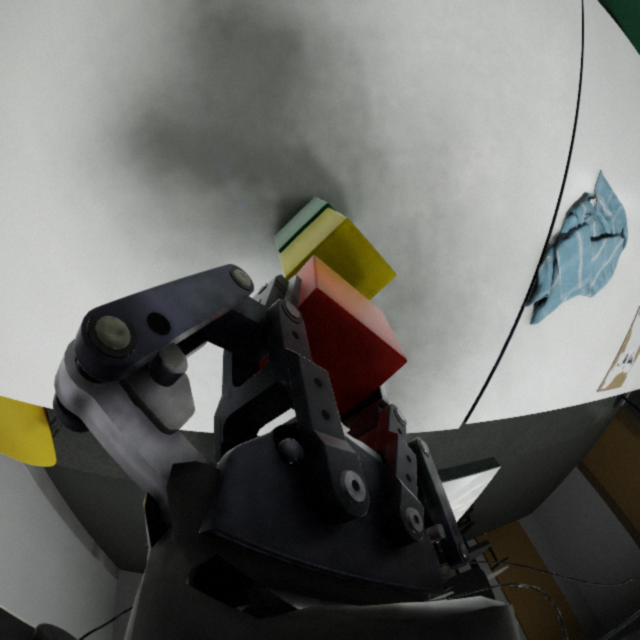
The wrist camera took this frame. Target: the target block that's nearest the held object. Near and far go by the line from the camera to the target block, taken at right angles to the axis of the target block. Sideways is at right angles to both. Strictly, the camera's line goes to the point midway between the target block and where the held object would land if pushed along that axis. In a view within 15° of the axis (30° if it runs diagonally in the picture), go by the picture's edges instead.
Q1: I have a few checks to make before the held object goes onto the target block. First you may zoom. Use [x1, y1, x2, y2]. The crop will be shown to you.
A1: [130, 130, 470, 470]
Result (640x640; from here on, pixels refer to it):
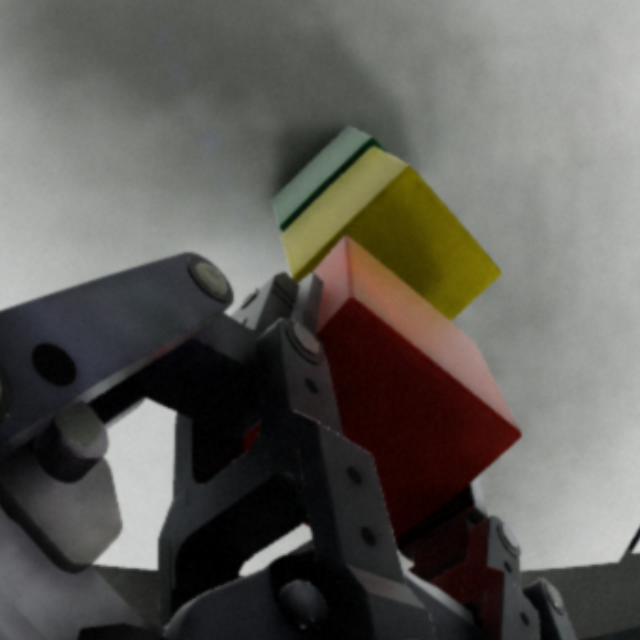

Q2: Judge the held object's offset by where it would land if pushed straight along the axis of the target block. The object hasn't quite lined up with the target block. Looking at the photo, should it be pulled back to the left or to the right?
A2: It should be pulled back to the right.

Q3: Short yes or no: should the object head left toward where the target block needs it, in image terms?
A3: No

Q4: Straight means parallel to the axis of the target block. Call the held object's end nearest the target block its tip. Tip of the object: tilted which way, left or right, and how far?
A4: 7.0° to the right

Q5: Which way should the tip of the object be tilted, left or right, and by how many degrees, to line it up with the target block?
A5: Left, 7.0 degrees

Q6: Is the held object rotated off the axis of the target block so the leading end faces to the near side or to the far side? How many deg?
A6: 6.0° to the far side

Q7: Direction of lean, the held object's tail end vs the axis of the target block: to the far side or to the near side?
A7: near side

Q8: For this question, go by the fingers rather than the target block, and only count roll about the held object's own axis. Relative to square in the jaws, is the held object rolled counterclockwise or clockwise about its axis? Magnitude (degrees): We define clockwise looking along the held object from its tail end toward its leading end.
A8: 7.3° counterclockwise

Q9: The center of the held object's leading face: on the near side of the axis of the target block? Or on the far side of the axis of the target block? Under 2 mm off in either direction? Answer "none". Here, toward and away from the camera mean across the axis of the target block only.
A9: far side

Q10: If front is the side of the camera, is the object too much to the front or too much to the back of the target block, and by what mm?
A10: Too much to the back, 4 mm.

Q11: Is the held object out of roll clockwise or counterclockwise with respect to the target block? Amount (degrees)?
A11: 6.3° counterclockwise

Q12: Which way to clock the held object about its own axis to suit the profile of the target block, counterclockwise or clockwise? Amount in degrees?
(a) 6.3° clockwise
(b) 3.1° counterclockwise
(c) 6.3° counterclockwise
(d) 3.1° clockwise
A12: a

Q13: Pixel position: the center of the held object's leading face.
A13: (355, 352)

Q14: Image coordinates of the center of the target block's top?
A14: (402, 275)

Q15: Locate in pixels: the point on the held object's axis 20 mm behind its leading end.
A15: (358, 386)

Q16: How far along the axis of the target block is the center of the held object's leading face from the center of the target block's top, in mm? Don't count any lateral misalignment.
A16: 21 mm

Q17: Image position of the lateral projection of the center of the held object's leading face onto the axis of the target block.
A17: (422, 299)
